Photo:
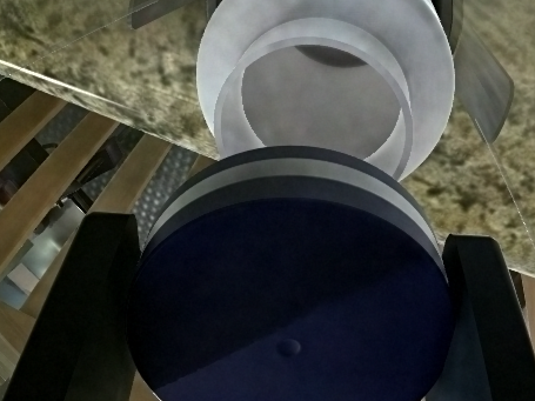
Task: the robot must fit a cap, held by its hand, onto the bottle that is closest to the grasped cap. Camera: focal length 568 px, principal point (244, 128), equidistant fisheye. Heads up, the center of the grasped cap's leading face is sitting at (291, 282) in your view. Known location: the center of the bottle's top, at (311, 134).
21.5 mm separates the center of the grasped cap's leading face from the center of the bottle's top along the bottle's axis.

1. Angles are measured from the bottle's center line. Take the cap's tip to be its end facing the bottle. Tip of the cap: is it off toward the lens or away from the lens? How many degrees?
Away from the lens, 7°
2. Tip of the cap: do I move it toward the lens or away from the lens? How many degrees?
Toward the lens, 7°
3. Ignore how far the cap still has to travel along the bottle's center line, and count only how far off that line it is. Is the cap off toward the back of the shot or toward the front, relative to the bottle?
Toward the back
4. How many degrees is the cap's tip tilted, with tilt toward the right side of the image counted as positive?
-6°
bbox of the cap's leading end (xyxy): [144, 143, 439, 387]
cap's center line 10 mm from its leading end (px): (289, 329)
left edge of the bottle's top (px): (213, 112)
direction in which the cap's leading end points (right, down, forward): [0.09, -0.33, 0.94]
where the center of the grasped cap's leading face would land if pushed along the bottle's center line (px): (310, 198)
